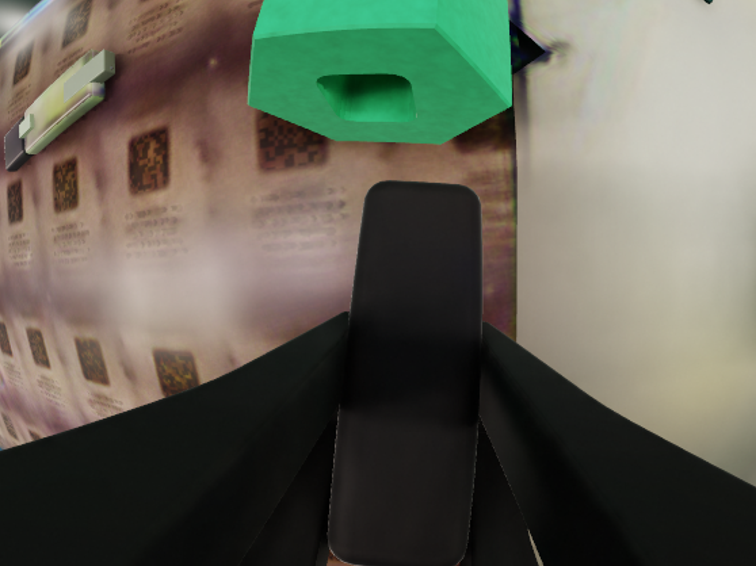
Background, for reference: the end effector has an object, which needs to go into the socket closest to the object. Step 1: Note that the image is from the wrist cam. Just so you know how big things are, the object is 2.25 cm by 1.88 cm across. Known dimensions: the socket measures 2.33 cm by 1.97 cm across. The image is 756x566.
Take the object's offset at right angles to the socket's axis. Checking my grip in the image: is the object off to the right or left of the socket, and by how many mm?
Right, 12.3 mm
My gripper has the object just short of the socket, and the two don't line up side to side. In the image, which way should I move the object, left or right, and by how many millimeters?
Left, 12.3 mm
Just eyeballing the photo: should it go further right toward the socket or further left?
It should go further left.
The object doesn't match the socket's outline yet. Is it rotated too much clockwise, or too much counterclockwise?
It's rotated too much clockwise.
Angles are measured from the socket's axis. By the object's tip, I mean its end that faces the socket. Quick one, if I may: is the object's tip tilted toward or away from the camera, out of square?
Away
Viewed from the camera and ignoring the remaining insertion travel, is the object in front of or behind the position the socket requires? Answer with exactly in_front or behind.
in_front
